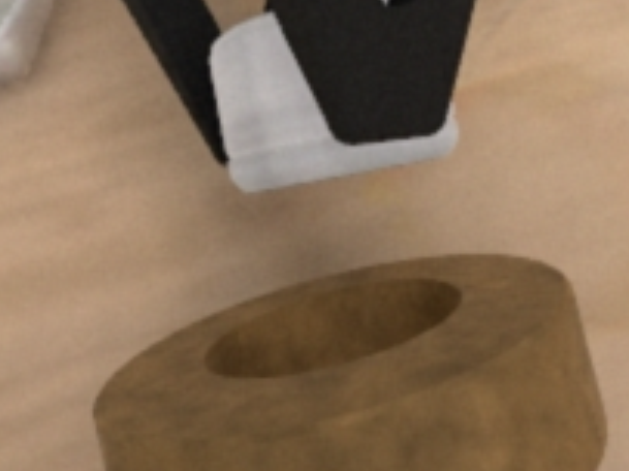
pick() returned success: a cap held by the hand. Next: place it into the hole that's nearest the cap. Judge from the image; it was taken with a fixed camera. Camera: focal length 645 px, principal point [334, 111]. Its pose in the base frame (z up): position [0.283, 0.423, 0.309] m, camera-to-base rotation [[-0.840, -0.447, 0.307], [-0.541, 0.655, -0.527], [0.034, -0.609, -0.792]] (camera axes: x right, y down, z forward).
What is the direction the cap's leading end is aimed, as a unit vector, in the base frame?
[-0.62, 0.59, -0.52]

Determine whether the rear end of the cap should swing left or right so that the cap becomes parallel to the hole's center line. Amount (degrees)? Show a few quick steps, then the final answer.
Leading end at [347, 174]
10 mm back along its center line: [334, 105]
If it were straight, that would be at [331, 105]
The difference has a component of 3.9 px right
At about 7.03 px/mm, that's 3.9 / 7.03 = 0.6 mm
Its rear end leans asin(0.6 / 10) = 3° that way, so its leading end points left
Answer: 3° left

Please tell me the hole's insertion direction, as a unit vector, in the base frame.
[-0.65, 0.53, -0.55]

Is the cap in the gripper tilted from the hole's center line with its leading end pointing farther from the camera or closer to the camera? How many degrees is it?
3° closer

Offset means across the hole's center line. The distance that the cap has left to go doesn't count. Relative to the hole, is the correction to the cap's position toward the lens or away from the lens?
Toward the lens

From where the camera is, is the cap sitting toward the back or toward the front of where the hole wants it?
back

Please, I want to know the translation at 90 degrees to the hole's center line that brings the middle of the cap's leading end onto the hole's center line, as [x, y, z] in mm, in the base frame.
[3.3, 6.8, 2.7]

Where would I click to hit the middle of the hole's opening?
[332, 321]

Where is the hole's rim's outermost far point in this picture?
[330, 291]

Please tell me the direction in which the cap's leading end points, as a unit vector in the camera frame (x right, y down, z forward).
[0.18, 0.98, -0.09]

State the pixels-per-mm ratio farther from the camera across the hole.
2.1

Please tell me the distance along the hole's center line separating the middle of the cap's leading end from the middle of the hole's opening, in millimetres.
18.1

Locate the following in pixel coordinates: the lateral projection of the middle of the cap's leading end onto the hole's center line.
[300, 187]

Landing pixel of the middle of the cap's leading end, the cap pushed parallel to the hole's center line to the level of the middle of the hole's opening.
[378, 300]
